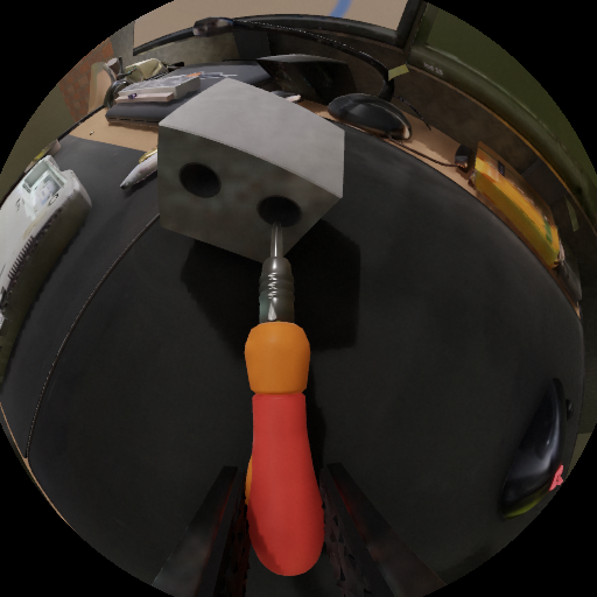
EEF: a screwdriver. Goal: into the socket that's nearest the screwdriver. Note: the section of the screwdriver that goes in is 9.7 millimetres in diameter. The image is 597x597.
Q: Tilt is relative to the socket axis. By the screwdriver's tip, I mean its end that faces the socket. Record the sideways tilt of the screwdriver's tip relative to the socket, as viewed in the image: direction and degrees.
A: Left, 11.4°
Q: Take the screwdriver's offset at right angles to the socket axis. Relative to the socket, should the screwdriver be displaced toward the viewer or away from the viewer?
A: Toward the viewer
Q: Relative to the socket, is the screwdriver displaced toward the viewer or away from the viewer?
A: Away from the viewer
